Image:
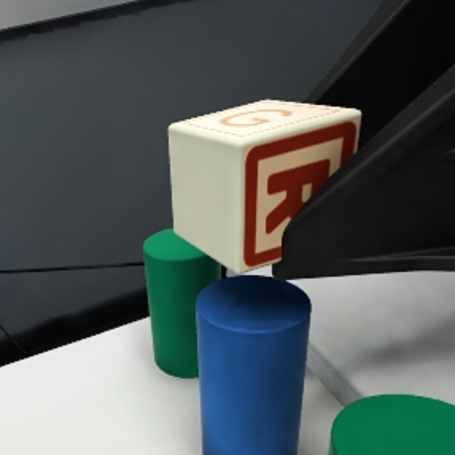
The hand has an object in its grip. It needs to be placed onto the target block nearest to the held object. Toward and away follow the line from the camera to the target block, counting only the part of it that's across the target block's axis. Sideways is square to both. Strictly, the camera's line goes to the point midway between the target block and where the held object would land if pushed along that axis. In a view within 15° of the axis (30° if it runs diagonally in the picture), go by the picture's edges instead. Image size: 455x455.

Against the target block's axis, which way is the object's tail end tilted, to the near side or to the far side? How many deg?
1° to the far side

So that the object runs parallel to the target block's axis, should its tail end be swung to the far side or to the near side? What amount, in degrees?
1° to the near side

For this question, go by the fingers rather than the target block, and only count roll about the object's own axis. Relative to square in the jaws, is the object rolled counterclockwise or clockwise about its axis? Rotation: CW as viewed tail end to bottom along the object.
counterclockwise

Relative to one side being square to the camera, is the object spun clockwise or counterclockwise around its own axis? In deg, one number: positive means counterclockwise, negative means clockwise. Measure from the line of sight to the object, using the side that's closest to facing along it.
35

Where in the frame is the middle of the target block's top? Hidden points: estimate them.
(251, 300)

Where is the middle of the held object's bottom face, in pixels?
(251, 238)

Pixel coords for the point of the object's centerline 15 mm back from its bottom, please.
(252, 179)

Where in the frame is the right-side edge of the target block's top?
(312, 301)

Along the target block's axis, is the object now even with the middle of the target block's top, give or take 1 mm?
no

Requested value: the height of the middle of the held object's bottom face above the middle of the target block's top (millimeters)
18.2

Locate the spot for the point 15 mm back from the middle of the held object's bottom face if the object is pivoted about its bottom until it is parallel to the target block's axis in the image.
(252, 180)

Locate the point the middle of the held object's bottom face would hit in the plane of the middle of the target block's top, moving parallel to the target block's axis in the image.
(250, 300)
